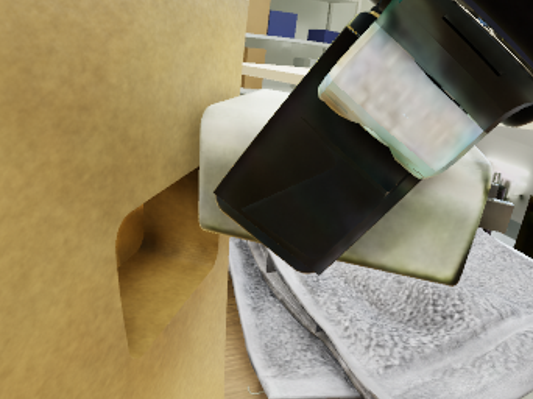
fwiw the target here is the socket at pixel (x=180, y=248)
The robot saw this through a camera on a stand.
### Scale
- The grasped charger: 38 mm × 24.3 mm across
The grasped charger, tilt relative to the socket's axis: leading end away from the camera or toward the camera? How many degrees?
0°

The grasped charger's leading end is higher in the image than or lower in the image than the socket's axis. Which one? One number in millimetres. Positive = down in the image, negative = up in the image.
-19.9

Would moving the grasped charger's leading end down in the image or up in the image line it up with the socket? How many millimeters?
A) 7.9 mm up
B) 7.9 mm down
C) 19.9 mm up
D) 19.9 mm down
D

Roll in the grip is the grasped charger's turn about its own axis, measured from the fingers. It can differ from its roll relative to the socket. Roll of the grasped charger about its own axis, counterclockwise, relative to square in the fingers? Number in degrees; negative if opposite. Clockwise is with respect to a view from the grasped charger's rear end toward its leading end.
-7

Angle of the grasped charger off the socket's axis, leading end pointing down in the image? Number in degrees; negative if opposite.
-1

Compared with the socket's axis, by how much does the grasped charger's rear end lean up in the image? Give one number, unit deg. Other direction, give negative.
-1

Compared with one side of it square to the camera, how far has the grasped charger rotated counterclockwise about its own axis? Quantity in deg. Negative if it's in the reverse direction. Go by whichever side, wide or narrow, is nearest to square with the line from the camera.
16

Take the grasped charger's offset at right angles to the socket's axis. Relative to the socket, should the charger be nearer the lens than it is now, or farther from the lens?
Nearer
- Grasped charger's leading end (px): (229, 151)
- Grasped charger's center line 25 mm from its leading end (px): (346, 174)
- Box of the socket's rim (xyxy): [113, 149, 223, 374]
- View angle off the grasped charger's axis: 72°
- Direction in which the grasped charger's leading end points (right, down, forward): [-0.97, -0.21, 0.14]
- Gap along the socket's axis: 0.2 mm
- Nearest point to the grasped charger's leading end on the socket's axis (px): (181, 248)
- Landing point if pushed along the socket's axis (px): (228, 151)
